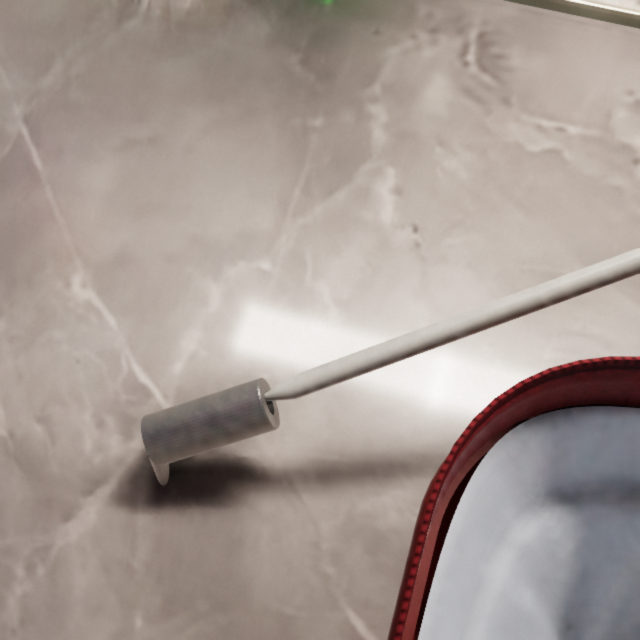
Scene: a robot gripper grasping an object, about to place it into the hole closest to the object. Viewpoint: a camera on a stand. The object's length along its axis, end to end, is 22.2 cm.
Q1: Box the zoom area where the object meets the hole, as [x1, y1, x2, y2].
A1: [230, 330, 340, 440]
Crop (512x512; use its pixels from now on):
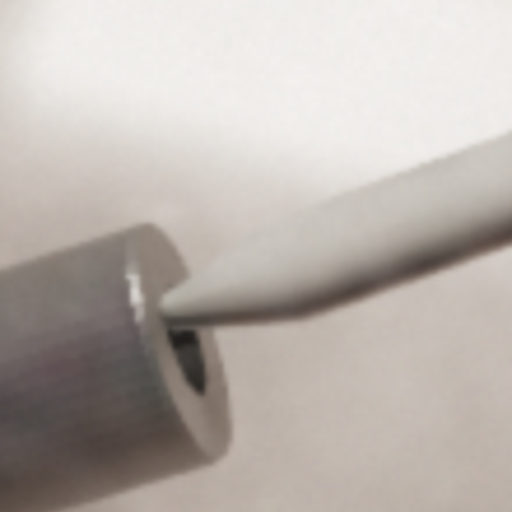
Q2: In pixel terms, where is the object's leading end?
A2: [162, 316]
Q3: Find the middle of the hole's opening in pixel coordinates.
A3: [184, 341]
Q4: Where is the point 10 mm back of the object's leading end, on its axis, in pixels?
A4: [317, 259]
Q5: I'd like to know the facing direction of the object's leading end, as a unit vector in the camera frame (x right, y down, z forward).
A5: [-0.93, 0.35, 0.13]
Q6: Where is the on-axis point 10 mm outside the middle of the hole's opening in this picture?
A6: [338, 292]
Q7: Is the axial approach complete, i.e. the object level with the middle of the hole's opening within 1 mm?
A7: Yes
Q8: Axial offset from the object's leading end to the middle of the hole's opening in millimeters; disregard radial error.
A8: 0.1 mm
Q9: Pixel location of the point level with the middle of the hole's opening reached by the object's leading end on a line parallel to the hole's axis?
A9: [160, 317]
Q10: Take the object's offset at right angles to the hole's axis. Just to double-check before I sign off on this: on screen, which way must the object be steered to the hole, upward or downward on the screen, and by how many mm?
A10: Downward, 1.8 mm
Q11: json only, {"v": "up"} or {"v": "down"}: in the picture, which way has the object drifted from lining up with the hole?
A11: {"v": "up"}
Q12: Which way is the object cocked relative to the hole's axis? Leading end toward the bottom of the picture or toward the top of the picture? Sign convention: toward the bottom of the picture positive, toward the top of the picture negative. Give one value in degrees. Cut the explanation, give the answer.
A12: 2
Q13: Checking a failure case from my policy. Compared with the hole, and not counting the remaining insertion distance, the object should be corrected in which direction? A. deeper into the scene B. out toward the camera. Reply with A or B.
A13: A
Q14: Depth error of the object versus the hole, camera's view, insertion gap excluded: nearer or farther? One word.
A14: nearer
